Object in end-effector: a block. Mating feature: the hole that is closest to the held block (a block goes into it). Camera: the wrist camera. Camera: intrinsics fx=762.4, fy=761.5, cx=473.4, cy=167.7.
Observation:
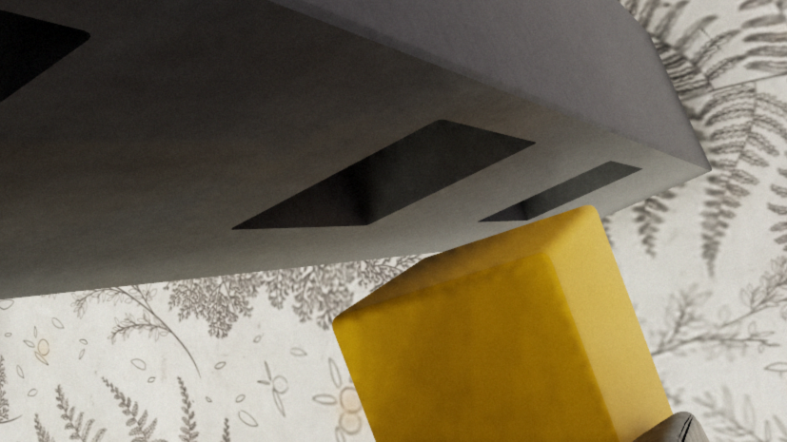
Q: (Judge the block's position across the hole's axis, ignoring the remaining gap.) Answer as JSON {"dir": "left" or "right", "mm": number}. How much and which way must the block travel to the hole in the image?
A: {"dir": "left", "mm": 5.3}

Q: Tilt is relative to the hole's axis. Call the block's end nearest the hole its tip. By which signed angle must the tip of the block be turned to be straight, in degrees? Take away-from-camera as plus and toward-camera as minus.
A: +13.5°

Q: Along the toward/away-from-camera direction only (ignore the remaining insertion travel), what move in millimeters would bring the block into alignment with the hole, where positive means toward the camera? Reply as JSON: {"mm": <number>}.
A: {"mm": -6.0}

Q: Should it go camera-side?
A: No.
